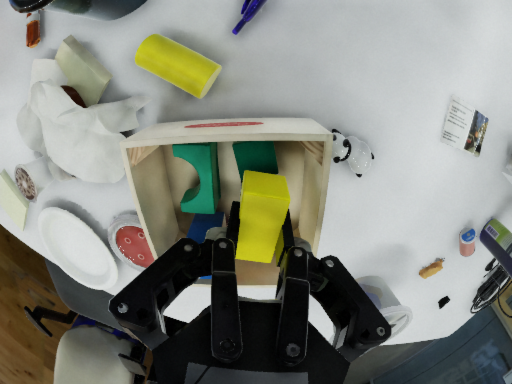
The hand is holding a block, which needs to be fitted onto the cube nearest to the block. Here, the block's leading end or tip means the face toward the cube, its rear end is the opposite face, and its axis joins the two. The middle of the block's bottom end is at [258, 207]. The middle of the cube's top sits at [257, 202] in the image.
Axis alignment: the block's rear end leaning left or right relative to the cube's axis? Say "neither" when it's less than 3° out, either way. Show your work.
Leading end at [258, 207]
20 mm back along its center line: [257, 224]
If it were straight, that would be at [258, 222]
The difference has a component of 0.8 px left
At about 1.46 px/mm, that's 0.8 / 1.46 = 0.5 mm
Its rear end leans asin(0.5 / 20) = 1° that way, so its leading end points right
So: neither
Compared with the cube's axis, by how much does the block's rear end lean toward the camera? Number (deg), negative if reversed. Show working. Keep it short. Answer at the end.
If it were straight, the block would be seen about 32° from end-on
It's seen about 37° from end-on
Its rear end leans 37 - 32 = 5° away from the camera, so its leading end points toward the camera
So: -5
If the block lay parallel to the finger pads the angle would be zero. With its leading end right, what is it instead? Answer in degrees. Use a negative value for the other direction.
0
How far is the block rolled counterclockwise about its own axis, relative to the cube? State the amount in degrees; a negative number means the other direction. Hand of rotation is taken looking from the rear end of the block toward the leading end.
-1
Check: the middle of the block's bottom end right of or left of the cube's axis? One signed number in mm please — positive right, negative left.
0.2
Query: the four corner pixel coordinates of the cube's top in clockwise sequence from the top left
[240, 182], [281, 187], [273, 220], [236, 216]
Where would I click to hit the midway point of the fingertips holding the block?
[259, 214]
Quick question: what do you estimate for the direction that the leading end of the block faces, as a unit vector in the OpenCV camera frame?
[0.03, -0.54, 0.84]
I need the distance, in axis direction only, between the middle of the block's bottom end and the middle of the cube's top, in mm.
6.6 mm
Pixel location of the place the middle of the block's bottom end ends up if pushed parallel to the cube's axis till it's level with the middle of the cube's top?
[258, 202]
